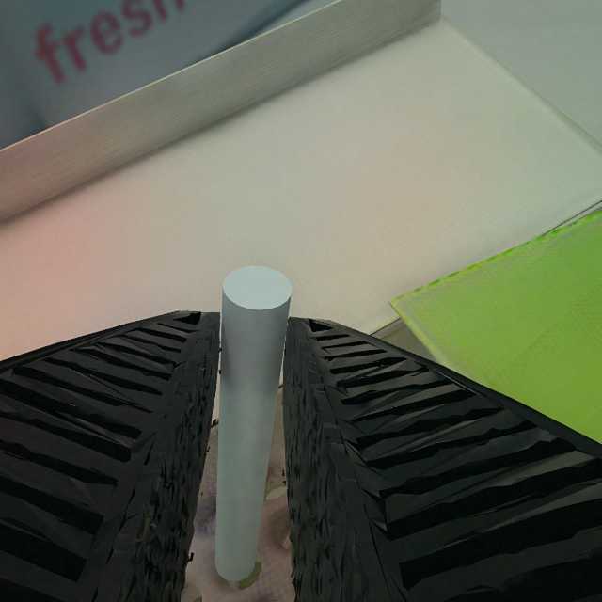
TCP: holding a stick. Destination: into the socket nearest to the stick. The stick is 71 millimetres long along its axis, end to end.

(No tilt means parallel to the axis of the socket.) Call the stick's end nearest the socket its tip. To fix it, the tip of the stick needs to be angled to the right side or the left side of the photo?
It needs to be angled to the right side.

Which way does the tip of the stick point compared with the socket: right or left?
Left

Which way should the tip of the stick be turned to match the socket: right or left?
Right

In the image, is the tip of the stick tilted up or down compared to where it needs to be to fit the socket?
down

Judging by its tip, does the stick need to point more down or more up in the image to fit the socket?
up

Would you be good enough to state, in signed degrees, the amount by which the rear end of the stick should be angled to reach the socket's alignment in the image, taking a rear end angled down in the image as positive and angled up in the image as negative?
+16°
